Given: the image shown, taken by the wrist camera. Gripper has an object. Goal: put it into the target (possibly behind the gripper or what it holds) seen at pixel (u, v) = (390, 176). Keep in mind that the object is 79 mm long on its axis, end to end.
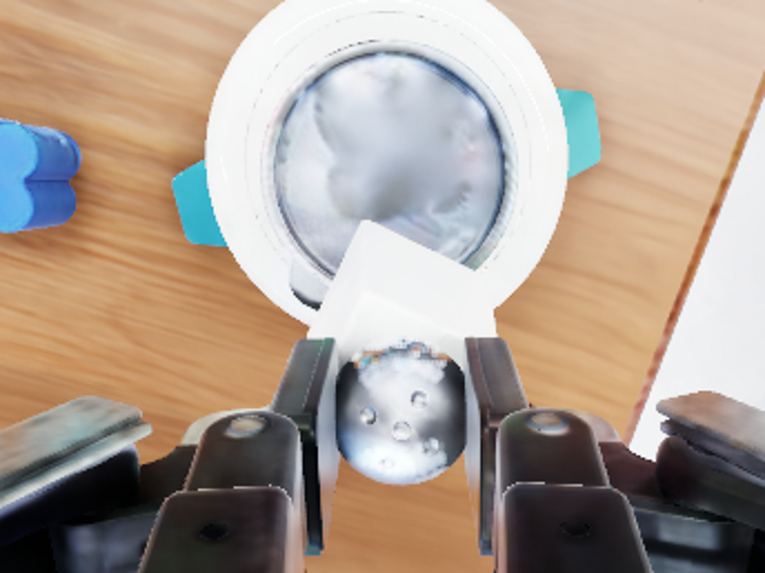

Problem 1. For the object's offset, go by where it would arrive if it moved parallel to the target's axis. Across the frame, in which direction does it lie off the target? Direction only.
right
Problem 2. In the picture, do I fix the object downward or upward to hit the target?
Fix it upward in the picture.
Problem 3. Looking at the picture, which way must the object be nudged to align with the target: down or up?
Up
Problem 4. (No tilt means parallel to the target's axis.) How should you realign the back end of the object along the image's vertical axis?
Tilt it up
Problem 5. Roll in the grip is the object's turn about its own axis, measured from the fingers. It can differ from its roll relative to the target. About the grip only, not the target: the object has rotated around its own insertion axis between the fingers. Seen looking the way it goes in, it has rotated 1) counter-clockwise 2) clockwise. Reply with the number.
2
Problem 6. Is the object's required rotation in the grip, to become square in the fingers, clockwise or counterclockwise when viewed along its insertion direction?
Counterclockwise
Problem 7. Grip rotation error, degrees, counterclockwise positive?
-26°
